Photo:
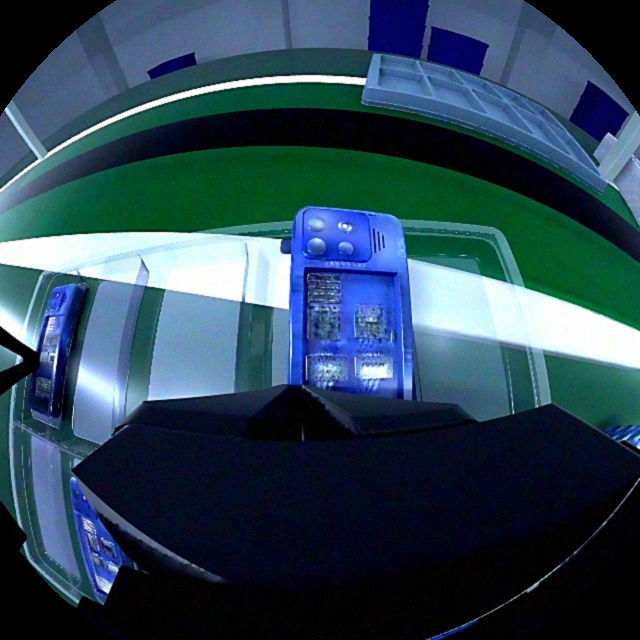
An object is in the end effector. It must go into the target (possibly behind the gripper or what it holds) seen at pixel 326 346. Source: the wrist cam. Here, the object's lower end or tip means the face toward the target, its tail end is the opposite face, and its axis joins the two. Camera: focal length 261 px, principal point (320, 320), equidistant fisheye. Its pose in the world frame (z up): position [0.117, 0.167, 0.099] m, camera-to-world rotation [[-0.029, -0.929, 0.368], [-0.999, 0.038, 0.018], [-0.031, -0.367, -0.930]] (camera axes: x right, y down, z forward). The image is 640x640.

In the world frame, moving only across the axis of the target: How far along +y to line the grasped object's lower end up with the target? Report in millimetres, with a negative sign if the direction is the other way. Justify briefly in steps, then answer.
Move right ≈ -7.4 mm, along [-0.03, -1.00, 0.00]
Move down in the image ≈ -4.7 mm, along [-1.00, 0.03, 0.00]
y: -7.4 × -1.0 + -4.7 × 0.03 = 7.3 mm
Answer: 7.3
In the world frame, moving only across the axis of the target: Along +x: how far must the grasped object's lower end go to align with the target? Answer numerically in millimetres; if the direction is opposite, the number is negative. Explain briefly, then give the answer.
Move right ≈ -7.4 mm, along [-0.03, -1.00, 0.00]
Move down in the image ≈ -4.7 mm, along [-1.00, 0.03, 0.00]
x: -7.4 × -0.03 + -4.7 × -1.0 = 4.9 mm
Answer: 4.9
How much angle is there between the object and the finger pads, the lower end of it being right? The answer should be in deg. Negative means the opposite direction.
0
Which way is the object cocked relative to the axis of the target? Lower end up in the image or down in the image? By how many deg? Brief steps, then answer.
Lower end at (341, 345)
10 mm back along its center line: (346, 344)
If it were straight, that would be at (343, 339)
The difference has a component of 4.7 px down in the image
At about 2.26 px/mm, that's 4.7 / 2.26 = 2.1 mm
Its tail end leans asin(2.1 / 10) = 12° that way, so its lower end points up in the image
Answer: Up, 12°
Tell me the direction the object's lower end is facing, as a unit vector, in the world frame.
[0.21, 0.14, -0.97]
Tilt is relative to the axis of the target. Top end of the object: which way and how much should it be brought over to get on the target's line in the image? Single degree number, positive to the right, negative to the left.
-9°
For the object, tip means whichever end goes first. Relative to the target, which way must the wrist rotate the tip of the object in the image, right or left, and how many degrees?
Right, 9 degrees
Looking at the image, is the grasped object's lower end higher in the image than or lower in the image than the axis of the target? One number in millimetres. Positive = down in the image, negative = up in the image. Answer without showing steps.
4.7
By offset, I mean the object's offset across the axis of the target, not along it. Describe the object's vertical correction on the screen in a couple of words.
Move it up
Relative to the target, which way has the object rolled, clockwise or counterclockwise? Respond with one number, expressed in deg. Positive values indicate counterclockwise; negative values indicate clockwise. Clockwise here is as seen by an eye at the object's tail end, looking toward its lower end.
-2
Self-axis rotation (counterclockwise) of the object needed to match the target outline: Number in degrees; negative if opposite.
2
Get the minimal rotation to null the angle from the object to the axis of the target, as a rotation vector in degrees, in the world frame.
[-8, 12, 0]
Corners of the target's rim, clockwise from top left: (259, 233), (382, 228), (412, 489), (249, 495)
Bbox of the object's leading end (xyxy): [280, 220, 401, 478]
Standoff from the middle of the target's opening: 16.6 mm
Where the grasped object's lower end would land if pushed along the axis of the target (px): (340, 354)
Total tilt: 15°
